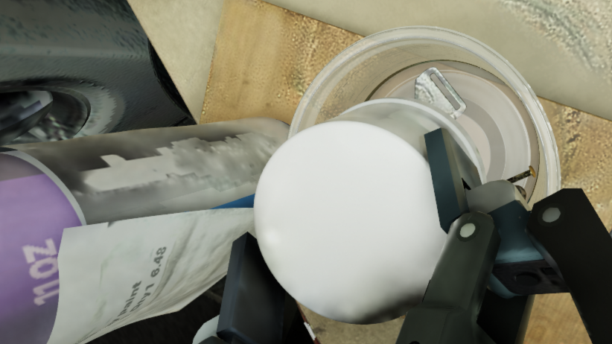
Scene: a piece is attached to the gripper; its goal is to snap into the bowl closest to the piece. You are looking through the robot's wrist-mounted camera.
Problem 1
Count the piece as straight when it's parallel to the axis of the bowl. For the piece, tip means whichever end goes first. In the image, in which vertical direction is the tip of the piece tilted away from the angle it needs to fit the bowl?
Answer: Up

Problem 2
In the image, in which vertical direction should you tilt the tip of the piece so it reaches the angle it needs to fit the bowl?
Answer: Down

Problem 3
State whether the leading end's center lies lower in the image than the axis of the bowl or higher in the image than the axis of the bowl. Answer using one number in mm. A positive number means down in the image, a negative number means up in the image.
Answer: +3

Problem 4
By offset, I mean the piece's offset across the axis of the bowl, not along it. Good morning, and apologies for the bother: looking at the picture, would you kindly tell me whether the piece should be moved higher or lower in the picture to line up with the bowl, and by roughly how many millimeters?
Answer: Higher, by 3 mm

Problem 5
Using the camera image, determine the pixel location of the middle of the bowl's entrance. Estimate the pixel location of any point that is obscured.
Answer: [412, 175]

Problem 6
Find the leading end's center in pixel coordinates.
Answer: [397, 186]

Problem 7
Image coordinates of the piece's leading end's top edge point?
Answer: [397, 96]

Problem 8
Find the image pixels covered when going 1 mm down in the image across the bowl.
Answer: 2.4

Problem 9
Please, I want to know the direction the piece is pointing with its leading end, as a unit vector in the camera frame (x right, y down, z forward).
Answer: [0.28, -0.23, 0.93]

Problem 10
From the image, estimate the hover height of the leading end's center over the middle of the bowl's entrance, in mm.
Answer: 9 mm

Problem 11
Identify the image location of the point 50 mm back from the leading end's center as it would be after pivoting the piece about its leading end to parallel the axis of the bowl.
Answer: [353, 215]

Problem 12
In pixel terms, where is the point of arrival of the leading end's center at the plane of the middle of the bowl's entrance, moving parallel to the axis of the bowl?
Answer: [403, 182]

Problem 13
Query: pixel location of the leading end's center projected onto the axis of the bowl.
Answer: [406, 179]
